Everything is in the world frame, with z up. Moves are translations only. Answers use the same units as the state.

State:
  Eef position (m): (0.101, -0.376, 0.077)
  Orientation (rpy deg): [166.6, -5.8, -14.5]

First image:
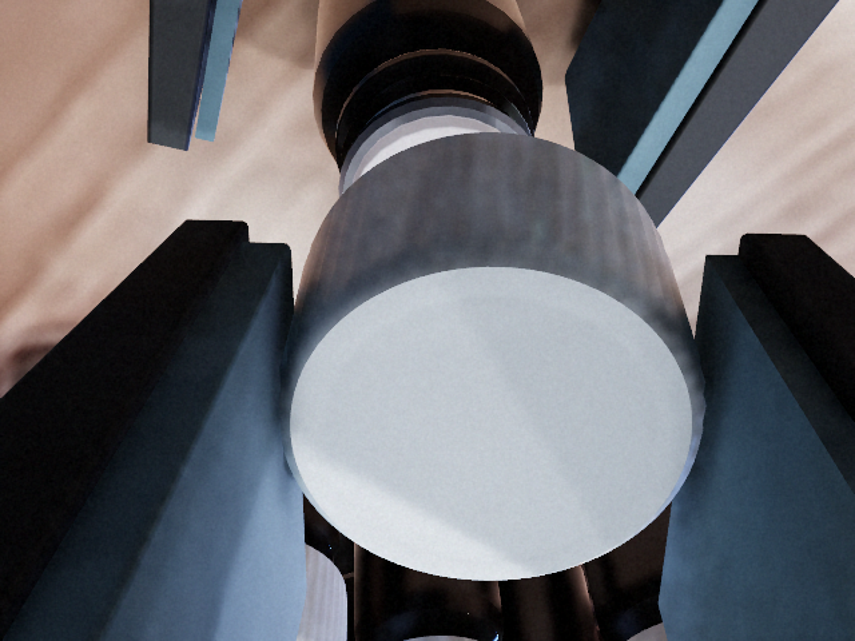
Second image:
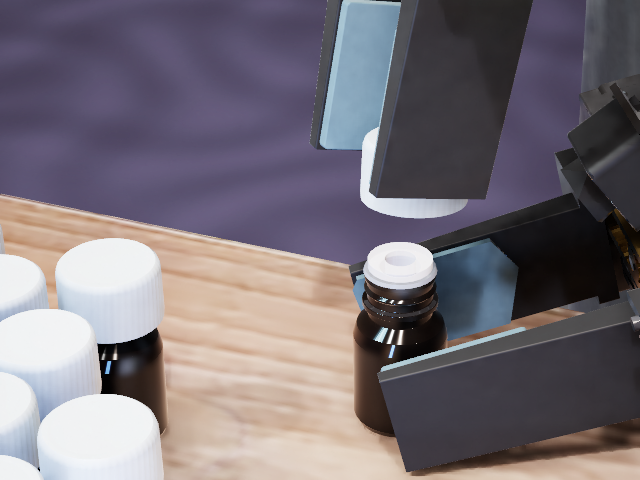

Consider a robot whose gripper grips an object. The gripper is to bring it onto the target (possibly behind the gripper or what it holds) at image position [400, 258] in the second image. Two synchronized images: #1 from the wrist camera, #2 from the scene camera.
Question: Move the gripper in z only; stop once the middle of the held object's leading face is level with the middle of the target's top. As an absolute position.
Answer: (0.101, -0.376, 0.059)
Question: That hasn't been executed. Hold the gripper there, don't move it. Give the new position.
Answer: (0.101, -0.376, 0.077)
